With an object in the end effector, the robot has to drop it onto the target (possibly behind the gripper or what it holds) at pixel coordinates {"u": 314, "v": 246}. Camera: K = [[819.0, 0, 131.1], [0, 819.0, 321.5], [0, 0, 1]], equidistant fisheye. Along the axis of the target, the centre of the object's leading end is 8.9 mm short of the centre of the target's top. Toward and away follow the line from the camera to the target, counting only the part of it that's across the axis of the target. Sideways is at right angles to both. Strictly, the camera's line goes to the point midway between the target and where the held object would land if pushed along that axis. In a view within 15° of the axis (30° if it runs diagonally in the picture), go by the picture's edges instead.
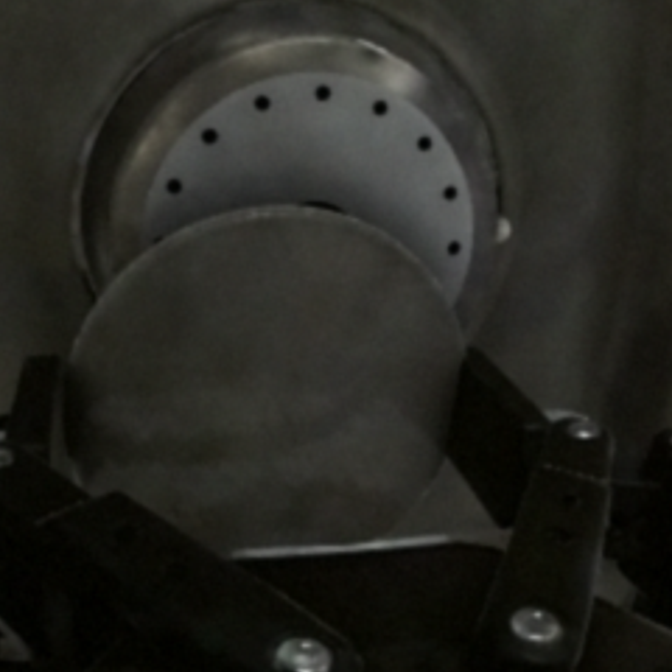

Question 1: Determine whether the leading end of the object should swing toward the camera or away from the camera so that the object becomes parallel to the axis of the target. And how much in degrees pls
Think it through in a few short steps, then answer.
Leading end at [270, 407]
10 mm back along its center line: [280, 431]
If it were straight, that would be at [278, 432]
The difference has a component of 0.3 px toward the camera
At about 4.52 px/mm, that's 0.3 / 4.52 = 0.1 mm
Its back end leans asin(0.1 / 10) = 1° that way, so its leading end points away from the camera
Answer: 1° toward

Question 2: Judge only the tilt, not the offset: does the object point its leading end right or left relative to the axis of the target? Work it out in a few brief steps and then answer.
Leading end at [270, 407]
10 mm back along its center line: [280, 431]
If it were straight, that would be at [278, 432]
The difference has a component of 2.1 px right
At about 5.3 px/mm, that's 2.1 / 5.3 = 0.4 mm
Its back end leans asin(0.4 / 10) = 2° that way, so its leading end points left
Answer: left

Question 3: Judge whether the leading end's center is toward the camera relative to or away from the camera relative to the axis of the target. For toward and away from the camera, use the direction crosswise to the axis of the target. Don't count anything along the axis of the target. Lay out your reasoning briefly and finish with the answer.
Leading end at [270, 407], target at [314, 246]
Gap along the axis ≈ 8.9 mm
Pushed straight on, it lands at [263, 387]
Its miss has a component of 105.1 px away from the camera
Scale that way ≈ 4.51 px/mm
Offset = 105.1 / 4.51 = 23.3 mm
Answer: away
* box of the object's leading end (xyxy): [63, 205, 460, 570]
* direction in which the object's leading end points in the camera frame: [-0.04, -0.36, 0.93]
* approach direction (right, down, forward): [0.00, -0.38, 0.93]
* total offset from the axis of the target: 31.8 mm
